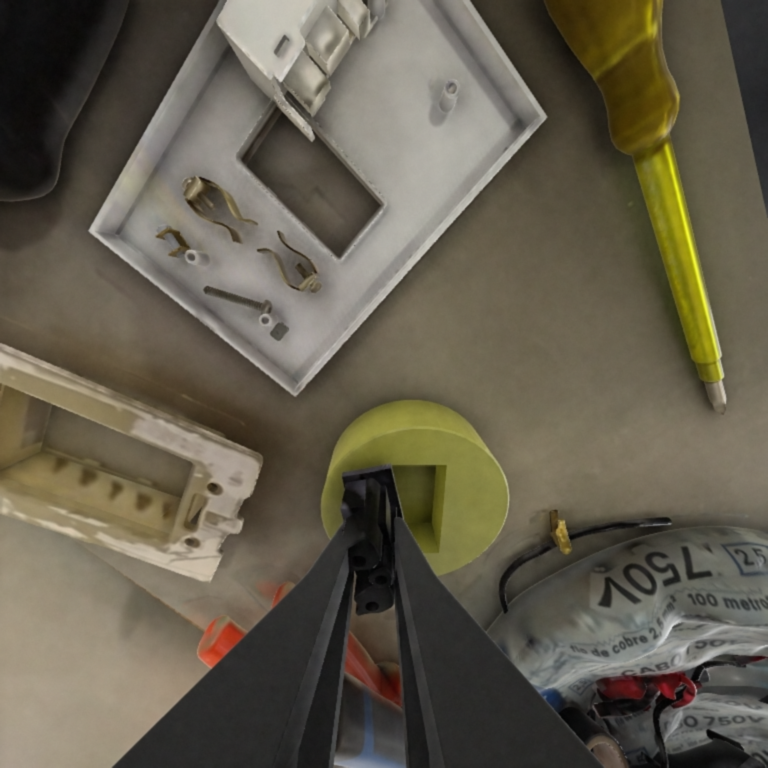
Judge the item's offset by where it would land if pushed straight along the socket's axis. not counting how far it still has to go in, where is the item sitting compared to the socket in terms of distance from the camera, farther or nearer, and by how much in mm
nearer, 3 mm

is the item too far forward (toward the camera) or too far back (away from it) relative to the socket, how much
too far forward, 3 mm

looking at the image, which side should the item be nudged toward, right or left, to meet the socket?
right

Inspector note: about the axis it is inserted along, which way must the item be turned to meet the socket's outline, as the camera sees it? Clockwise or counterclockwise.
clockwise

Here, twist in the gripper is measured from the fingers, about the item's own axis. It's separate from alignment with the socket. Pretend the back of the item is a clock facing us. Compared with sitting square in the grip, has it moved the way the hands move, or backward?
It has moved backward, 12°.

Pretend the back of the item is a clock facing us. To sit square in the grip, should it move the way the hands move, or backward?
It should move the way the hands move, 12°.
